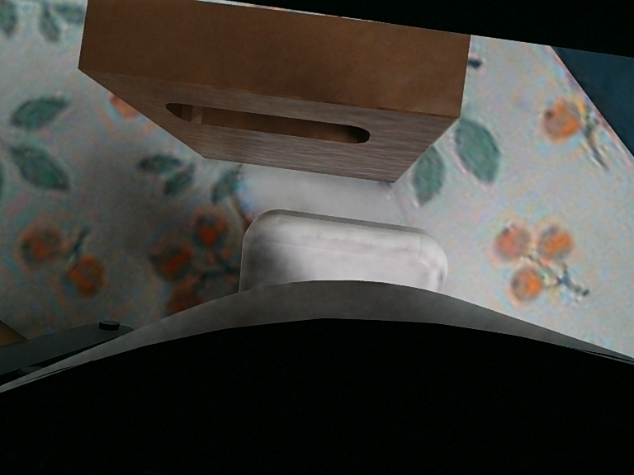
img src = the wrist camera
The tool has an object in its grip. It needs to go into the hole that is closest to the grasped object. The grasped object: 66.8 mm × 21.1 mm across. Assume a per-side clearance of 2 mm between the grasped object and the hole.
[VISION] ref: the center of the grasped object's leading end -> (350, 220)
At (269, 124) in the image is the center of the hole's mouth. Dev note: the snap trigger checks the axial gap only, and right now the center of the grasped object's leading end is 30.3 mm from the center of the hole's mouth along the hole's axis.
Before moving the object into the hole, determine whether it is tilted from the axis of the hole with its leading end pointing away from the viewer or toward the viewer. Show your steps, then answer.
If it were straight, the object would be seen about 86° from end-on
It's seen about 104° from end-on
Its tail end leans 104 - 86 = 18° away from the viewer, so its leading end points toward the viewer
Final answer: Toward

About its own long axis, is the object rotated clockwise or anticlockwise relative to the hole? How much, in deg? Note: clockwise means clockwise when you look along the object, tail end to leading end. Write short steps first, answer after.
Across its leading end, its midline runs from (267, 208) to (435, 232)
Matched to the hole, that would run from (267, 208) to (435, 233)
So it's rolled about 0°
Final answer: 0 degrees

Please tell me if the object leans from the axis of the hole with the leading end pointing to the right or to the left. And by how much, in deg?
Left, 1 degree

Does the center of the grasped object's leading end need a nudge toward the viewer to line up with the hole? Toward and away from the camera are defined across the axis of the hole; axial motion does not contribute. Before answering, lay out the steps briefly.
Leading end at (350, 220), hole at (269, 124)
Gap along the axis ≈ 30.3 mm
Pushed straight in, it lands at (363, 128)
Its miss has a component of 9.9 px toward the viewer
Scale that way ≈ 0.76 px/mm
Offset = 9.9 / 0.76 = 13.0 mm
Final answer: No

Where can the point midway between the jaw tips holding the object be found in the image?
(327, 362)

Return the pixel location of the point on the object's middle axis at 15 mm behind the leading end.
(344, 263)

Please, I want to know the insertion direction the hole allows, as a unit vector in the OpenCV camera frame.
[0.14, -0.99, 0.02]

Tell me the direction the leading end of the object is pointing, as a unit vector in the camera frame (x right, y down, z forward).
[0.13, -0.95, -0.29]

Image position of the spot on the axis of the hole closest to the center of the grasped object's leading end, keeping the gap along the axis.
(257, 210)
